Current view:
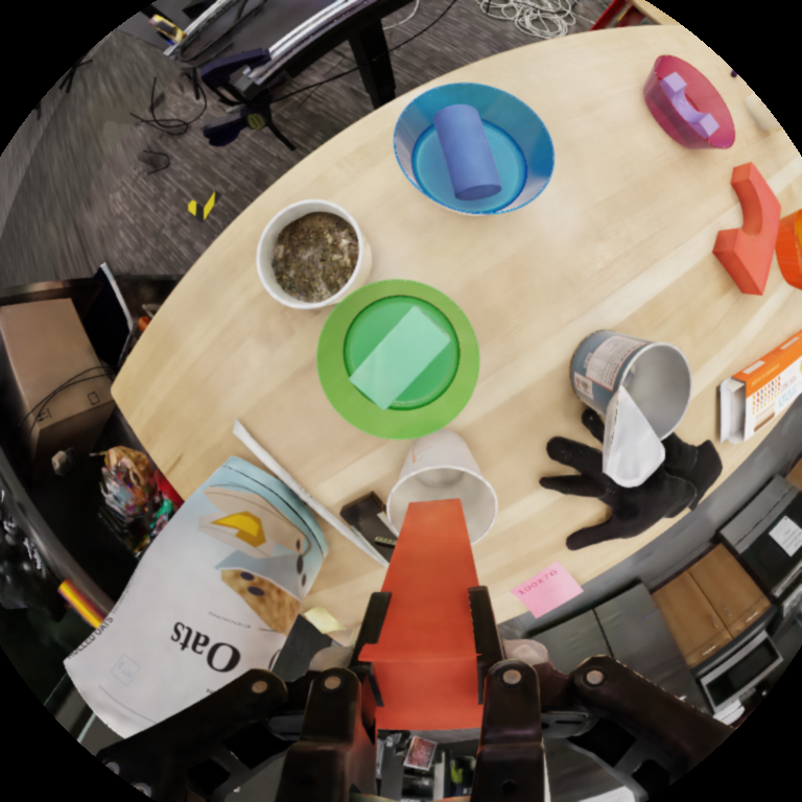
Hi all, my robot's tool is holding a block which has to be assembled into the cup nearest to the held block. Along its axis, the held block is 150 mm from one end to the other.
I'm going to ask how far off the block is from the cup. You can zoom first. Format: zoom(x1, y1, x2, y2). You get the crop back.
zoom(220, 412, 610, 802)
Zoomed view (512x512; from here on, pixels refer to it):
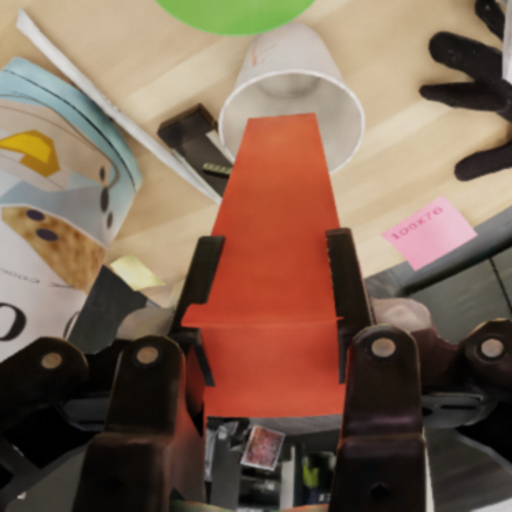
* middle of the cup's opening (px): (291, 133)
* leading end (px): (284, 147)
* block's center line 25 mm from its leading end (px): (283, 166)
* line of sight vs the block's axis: 21°
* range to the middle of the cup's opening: 23.1 cm
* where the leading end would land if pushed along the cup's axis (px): (284, 141)

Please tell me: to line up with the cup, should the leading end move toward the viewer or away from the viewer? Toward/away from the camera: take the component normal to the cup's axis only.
toward

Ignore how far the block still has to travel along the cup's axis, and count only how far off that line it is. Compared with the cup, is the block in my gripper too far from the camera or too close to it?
It's too far from the camera.

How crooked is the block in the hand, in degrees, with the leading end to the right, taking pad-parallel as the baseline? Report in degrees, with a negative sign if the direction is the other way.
0

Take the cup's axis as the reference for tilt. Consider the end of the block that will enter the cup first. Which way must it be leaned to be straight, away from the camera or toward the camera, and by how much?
Toward the camera, 18°

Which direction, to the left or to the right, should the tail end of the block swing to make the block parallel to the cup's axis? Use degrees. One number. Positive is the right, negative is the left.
1
